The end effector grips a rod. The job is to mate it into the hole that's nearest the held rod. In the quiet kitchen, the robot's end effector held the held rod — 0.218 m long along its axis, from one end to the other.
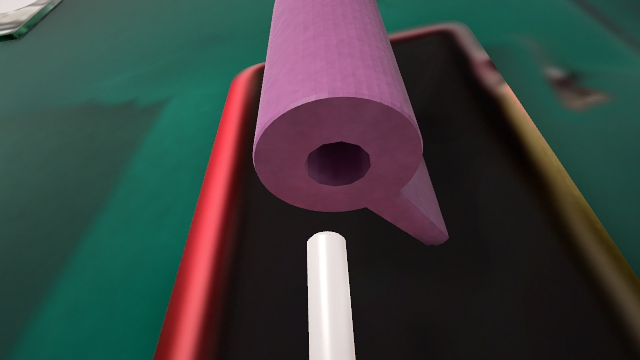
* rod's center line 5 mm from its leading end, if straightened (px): (327, 275)
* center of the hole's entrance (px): (337, 165)
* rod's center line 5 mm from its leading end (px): (328, 277)
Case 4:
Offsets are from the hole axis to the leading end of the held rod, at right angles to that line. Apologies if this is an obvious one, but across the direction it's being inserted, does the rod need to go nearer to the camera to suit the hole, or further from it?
nearer
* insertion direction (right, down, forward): [-0.03, -0.77, 0.64]
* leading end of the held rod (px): (326, 236)
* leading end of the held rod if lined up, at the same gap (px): (342, 221)
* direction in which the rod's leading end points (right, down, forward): [-0.04, -0.86, 0.50]
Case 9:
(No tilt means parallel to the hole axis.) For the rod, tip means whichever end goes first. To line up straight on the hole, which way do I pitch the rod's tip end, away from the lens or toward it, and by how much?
Away from the lens, 9.4°
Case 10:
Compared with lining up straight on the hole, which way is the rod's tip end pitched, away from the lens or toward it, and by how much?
Toward the lens, 9.4°
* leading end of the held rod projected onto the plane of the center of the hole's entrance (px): (323, 181)
